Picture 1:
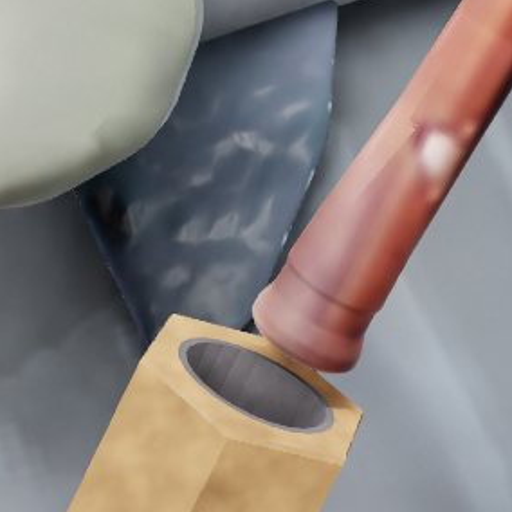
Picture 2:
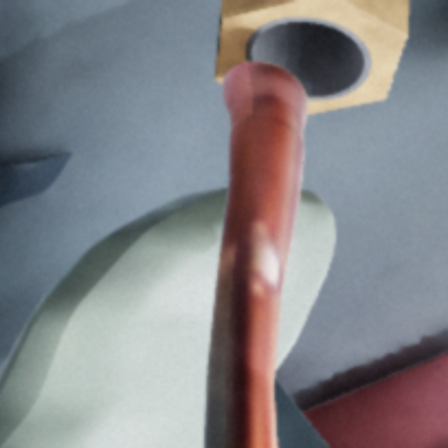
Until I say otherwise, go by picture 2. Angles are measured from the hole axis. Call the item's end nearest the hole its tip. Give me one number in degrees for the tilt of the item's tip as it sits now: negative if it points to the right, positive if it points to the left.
+2°
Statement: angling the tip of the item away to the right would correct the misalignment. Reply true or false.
true
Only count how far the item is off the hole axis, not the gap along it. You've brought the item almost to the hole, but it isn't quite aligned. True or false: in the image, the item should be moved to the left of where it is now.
False
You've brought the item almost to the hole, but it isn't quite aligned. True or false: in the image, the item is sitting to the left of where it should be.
True
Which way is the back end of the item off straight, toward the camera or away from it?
Toward the camera, by 5°.
